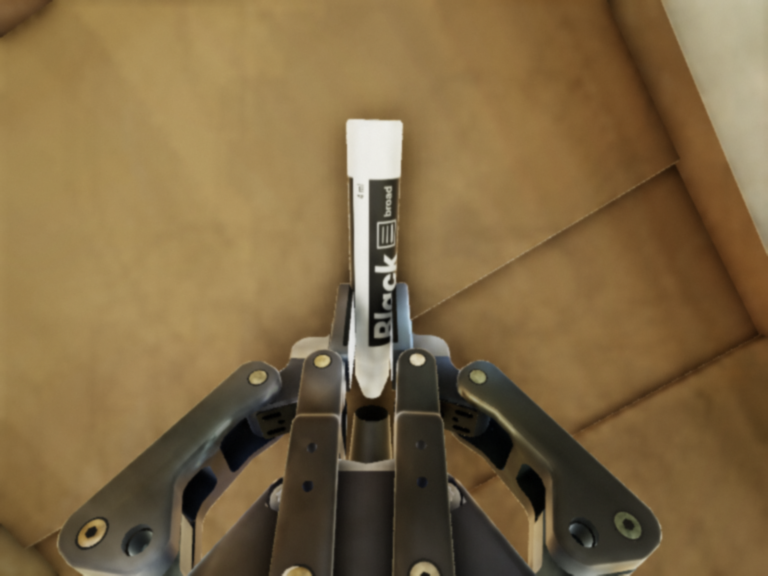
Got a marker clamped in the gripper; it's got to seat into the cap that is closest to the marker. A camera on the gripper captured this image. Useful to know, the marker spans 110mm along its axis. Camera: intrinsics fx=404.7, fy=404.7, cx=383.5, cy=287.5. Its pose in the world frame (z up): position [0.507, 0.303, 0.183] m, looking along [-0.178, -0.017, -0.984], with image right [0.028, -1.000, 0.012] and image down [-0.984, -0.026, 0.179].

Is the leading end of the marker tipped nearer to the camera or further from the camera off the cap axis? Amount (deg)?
further, 14°
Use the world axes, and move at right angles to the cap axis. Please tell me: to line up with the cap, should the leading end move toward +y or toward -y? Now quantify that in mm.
0 mm
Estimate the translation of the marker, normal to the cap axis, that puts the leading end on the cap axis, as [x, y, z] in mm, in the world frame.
[0.0, -0.1, 2.1]
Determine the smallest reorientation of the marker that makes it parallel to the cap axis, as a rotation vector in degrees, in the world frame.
[0, 14, -1]
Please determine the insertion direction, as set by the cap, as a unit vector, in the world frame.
[-1.00, 0.00, 0.01]
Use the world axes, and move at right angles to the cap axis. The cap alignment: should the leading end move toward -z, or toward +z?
+z
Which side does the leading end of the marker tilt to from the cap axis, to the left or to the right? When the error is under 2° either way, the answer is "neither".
neither
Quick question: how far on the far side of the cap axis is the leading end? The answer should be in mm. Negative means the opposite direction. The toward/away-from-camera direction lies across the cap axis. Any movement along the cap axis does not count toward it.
2
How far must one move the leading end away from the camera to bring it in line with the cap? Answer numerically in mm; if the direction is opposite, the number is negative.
-2
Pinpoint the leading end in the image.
(371, 392)
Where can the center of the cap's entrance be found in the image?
(371, 413)
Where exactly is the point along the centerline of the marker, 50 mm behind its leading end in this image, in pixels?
(372, 287)
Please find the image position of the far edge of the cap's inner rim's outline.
(371, 405)
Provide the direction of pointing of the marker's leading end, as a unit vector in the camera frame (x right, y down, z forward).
[-0.02, 0.92, 0.40]
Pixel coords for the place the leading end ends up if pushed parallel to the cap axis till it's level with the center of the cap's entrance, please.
(371, 411)
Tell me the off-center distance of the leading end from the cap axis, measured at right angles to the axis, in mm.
2 mm
